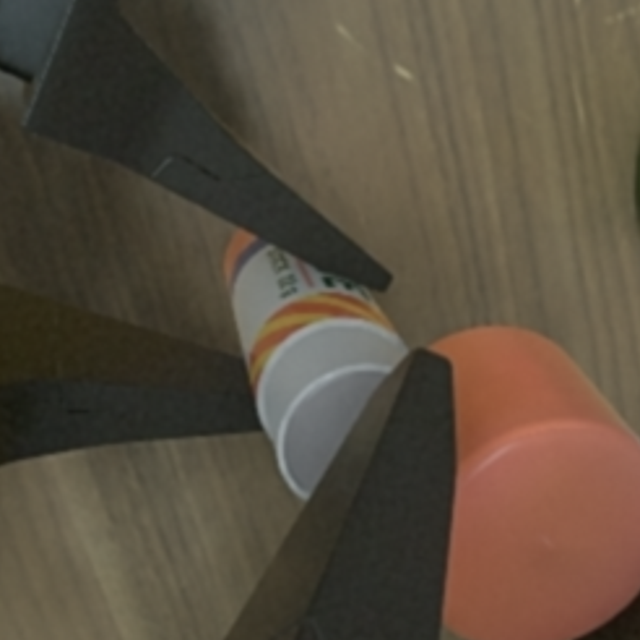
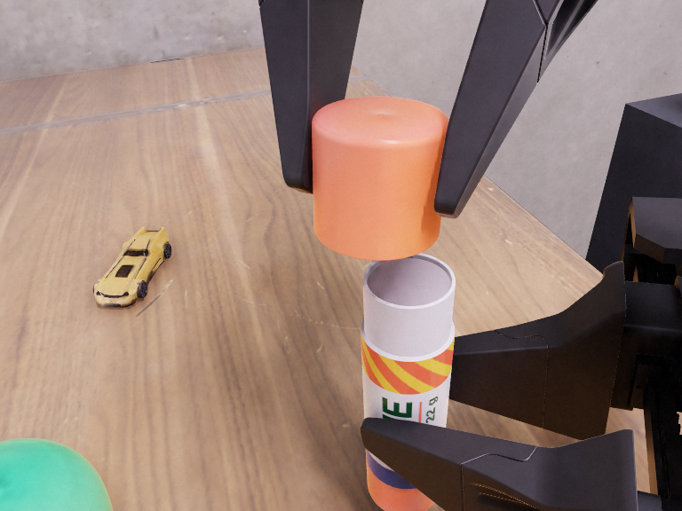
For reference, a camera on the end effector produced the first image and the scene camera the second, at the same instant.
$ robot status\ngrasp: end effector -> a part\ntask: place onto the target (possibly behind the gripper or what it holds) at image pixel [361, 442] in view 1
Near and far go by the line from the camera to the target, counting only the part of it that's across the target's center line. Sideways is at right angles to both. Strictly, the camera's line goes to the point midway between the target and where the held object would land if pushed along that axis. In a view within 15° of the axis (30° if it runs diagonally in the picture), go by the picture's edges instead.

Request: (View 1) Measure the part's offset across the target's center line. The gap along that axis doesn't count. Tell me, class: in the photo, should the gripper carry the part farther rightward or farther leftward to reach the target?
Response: It should carry it farther leftward.
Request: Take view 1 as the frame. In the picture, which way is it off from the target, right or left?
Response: right
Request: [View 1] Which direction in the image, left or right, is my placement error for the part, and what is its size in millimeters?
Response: Right, 15 mm
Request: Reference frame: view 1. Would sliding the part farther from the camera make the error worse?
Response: No
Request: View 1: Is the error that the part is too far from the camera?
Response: No
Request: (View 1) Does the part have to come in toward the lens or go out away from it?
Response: out
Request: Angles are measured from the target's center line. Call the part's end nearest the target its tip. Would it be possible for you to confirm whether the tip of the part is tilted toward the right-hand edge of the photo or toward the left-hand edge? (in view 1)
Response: It is tilted toward the right-hand edge.
